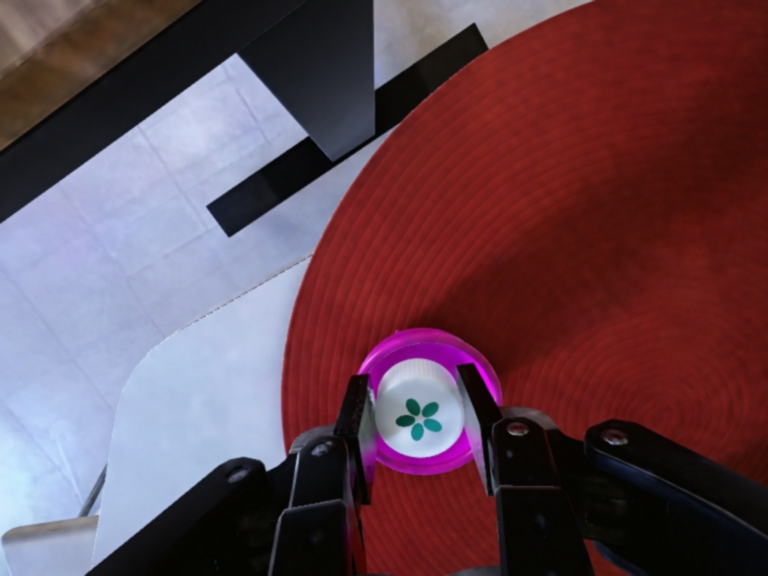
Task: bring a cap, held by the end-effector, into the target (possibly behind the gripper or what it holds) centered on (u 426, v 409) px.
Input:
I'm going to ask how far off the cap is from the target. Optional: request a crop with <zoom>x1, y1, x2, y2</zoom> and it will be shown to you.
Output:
<zoom>260, 220, 570, 530</zoom>
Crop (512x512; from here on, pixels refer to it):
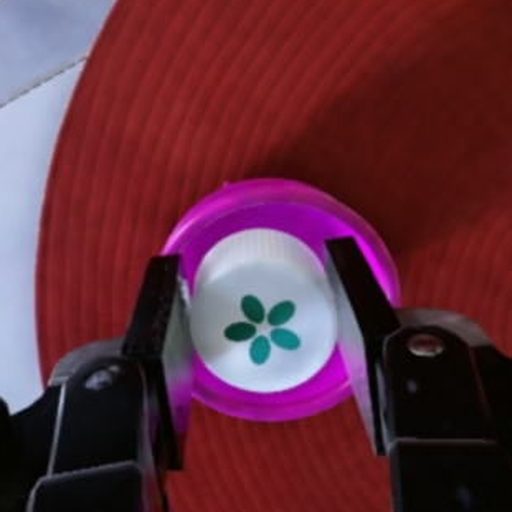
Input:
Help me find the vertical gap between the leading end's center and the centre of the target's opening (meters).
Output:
0.0048 m
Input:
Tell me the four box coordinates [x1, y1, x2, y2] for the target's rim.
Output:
[160, 203, 389, 412]
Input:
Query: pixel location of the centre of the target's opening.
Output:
[274, 312]
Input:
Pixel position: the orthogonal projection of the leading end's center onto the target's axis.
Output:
[277, 323]
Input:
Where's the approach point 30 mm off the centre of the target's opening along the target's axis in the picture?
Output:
[296, 396]
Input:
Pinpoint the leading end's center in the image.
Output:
[260, 289]
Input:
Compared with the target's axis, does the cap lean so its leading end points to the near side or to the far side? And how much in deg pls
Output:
far side, 1 degree
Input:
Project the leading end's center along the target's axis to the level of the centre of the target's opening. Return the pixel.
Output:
[258, 279]
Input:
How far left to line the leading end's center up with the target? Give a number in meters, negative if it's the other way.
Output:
-0.0020
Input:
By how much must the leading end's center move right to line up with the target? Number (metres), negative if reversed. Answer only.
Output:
+0.0020
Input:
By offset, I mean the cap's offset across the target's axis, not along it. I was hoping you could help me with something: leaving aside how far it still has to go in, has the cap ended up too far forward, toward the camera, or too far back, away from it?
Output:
forward
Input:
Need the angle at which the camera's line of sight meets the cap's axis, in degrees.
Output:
27 degrees
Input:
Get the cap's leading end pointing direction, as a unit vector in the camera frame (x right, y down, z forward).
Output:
[0.05, -0.20, 0.98]
